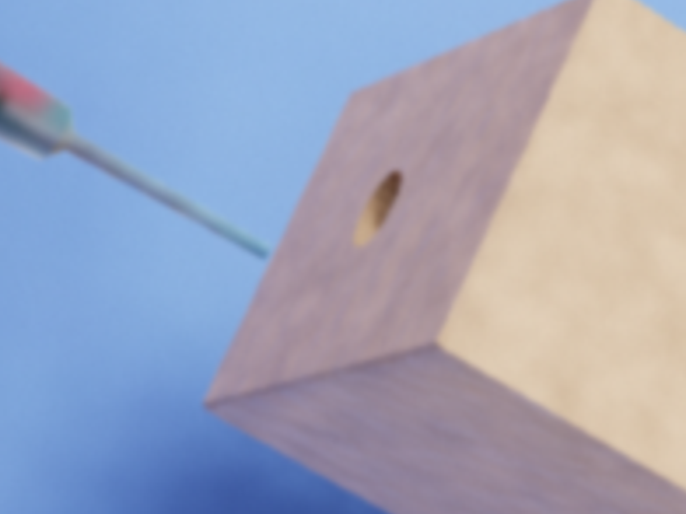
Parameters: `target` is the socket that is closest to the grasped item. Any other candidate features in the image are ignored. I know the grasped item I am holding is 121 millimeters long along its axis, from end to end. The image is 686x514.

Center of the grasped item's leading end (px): (267, 253)
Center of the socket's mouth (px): (377, 208)
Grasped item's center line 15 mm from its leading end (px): (103, 160)
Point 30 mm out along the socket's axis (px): (52, 14)
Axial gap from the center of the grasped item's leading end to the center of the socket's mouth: 6 mm
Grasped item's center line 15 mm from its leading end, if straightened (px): (105, 158)
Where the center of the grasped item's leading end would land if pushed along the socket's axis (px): (326, 287)

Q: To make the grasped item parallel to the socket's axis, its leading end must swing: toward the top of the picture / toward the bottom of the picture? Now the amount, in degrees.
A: Down, 1 degree
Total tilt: 1 degree
